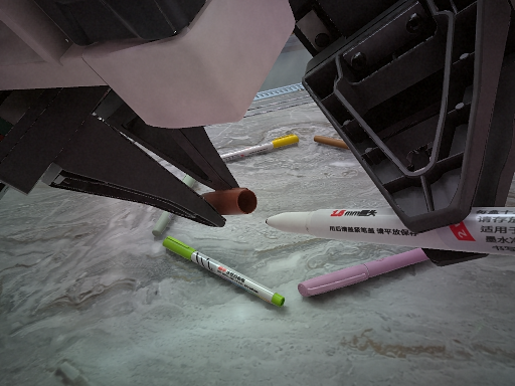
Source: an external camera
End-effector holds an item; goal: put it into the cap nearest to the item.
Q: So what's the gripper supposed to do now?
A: Move the item 8.5 mm toward the top of the picture and 4.8 mm nearer to the camera. Then push it straight in.
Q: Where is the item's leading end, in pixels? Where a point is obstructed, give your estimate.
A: (266, 221)
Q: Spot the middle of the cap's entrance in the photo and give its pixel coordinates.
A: (247, 201)
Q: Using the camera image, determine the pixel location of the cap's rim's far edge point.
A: (256, 201)
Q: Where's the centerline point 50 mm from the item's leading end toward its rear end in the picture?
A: (364, 225)
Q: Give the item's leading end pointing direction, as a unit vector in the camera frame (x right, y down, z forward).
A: [-0.57, 0.05, 0.82]
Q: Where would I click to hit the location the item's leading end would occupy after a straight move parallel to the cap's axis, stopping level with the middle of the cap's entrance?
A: (256, 221)
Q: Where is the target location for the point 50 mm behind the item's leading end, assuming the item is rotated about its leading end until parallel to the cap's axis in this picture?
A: (363, 225)
